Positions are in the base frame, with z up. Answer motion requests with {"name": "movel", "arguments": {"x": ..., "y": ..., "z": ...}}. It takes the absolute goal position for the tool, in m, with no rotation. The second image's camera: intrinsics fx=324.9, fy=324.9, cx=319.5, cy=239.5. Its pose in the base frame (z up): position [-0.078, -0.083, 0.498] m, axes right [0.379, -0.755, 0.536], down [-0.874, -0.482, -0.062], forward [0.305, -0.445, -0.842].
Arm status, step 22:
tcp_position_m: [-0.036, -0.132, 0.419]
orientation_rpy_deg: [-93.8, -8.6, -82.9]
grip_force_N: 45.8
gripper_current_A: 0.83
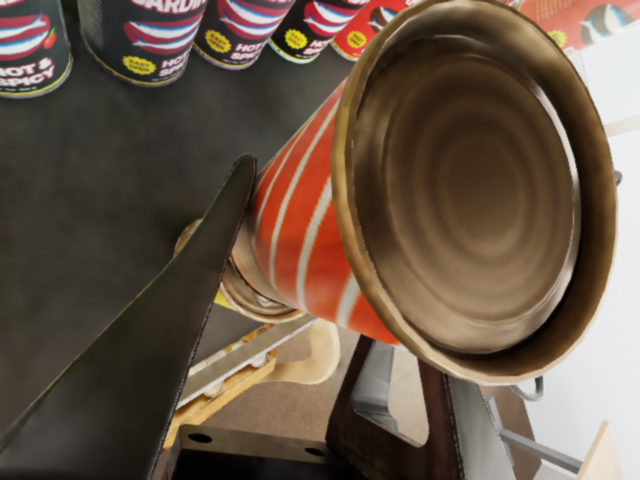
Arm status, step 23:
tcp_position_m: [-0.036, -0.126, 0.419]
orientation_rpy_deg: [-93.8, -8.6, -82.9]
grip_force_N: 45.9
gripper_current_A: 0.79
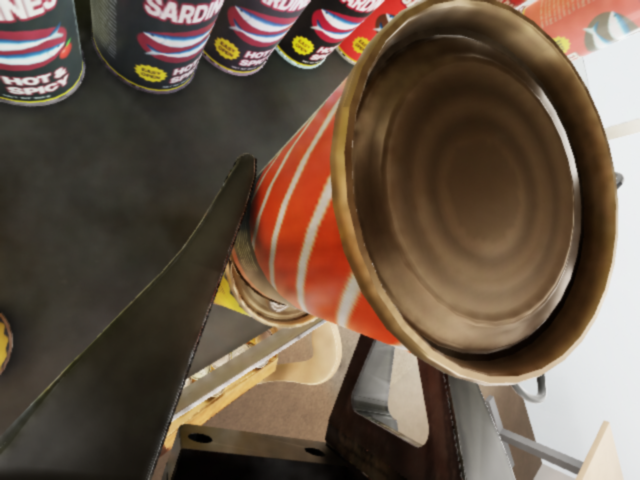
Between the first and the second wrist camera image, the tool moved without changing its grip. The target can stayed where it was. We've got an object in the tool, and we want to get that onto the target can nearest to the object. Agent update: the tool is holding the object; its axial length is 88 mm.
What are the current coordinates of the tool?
[-0.036, -0.126, 0.419]
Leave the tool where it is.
{"name": "movel", "arguments": {"x": -0.036, "y": -0.126, "z": 0.419}}
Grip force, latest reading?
45.9 N
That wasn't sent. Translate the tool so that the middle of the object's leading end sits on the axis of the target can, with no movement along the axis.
{"name": "movel", "arguments": {"x": -0.044, "y": -0.132, "z": 0.419}}
